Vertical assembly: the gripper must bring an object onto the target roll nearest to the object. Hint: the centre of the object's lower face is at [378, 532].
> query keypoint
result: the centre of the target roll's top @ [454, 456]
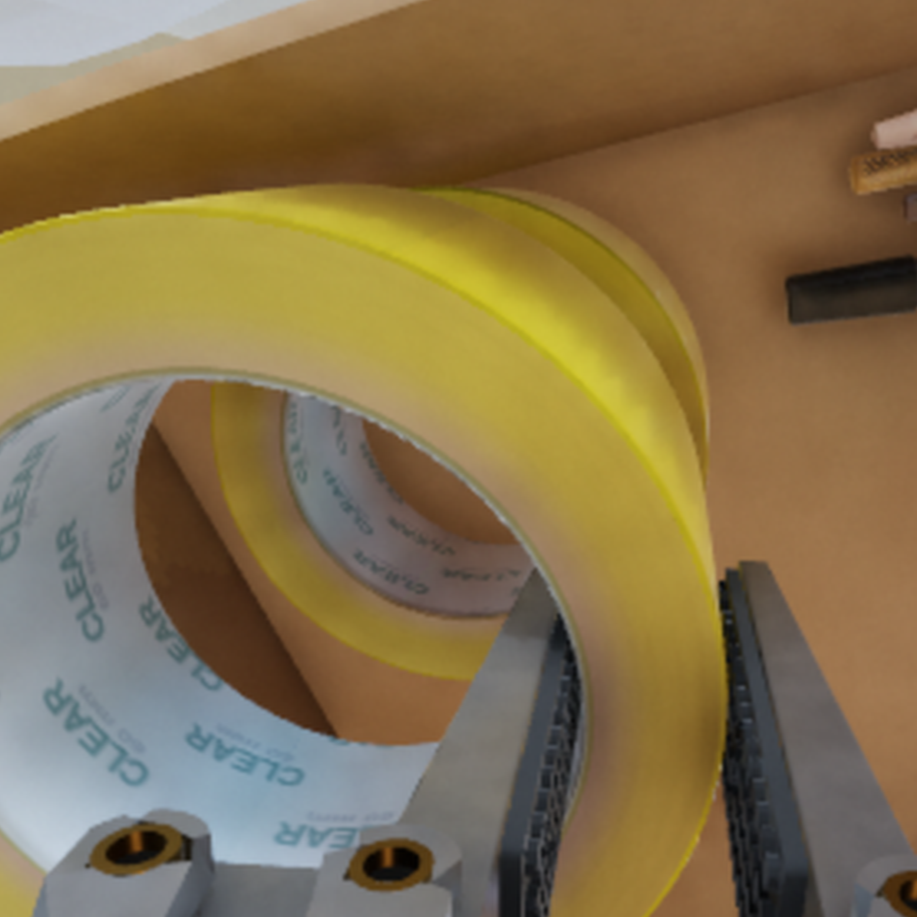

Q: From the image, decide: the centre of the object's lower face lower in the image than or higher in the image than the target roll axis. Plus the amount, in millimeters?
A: Higher, 1.2 mm
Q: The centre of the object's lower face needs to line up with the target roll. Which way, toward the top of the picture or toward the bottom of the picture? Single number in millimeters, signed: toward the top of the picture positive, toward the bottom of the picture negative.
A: -1.2
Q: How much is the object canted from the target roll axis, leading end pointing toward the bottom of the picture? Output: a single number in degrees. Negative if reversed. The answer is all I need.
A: -3
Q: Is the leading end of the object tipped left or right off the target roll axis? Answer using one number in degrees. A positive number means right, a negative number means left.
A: -3
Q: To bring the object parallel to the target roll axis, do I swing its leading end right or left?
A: Right
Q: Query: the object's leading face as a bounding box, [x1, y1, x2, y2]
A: [54, 184, 703, 799]
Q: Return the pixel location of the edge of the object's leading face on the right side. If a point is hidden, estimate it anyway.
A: [705, 537]
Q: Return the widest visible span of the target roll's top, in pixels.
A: 517 px
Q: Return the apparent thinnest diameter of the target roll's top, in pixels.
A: 477 px
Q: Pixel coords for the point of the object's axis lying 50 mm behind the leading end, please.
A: [280, 668]
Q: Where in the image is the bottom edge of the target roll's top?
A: [467, 682]
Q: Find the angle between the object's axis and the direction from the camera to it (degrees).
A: 27 degrees
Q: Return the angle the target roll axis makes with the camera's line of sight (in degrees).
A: 20 degrees
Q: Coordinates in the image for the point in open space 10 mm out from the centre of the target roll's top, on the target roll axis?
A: [444, 467]
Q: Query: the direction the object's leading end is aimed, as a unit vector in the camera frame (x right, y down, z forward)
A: [0.05, -0.39, 0.92]
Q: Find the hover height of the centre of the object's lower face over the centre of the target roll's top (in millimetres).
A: 60.1 mm
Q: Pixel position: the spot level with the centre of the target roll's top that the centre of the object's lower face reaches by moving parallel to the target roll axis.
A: [456, 451]
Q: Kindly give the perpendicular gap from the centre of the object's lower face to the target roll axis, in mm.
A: 1.3 mm
